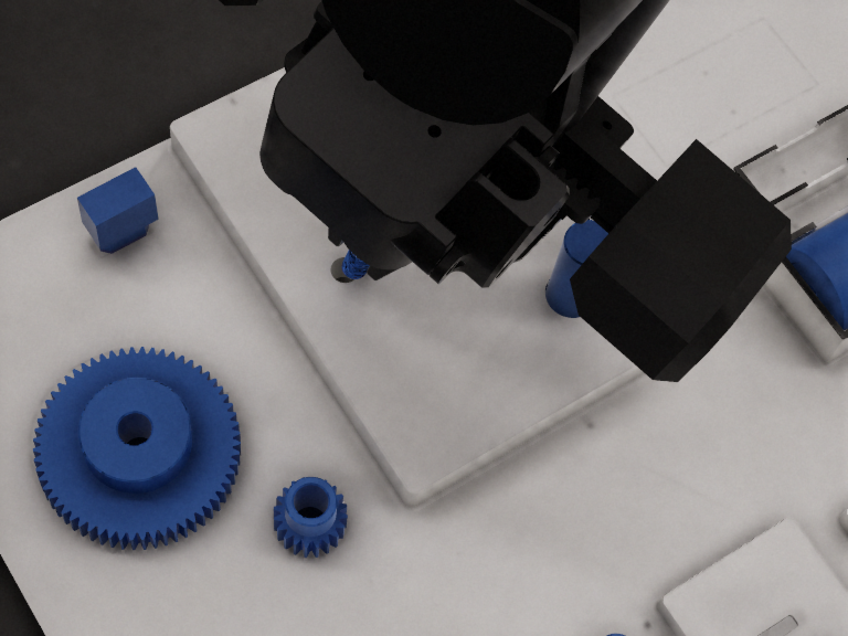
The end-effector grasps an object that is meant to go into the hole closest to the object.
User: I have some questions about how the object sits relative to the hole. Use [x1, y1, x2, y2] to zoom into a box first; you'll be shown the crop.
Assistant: [300, 220, 420, 340]
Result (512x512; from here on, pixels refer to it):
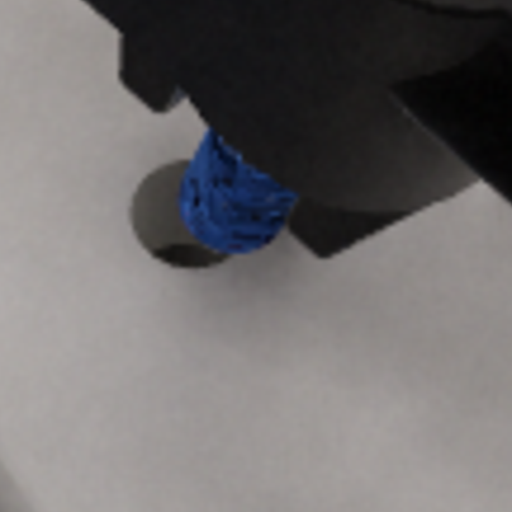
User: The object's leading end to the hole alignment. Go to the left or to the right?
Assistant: left
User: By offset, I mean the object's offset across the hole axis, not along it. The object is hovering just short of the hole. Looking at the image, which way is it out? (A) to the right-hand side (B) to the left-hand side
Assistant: A
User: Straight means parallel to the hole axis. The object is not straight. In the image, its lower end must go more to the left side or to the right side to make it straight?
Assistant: right
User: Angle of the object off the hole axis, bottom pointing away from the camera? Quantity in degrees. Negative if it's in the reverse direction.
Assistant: 3
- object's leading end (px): (230, 207)
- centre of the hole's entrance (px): (191, 213)
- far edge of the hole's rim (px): (195, 160)
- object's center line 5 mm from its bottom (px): (244, 181)
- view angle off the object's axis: 26°
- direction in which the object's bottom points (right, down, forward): [-0.24, 0.36, 0.90]
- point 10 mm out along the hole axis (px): (196, 152)
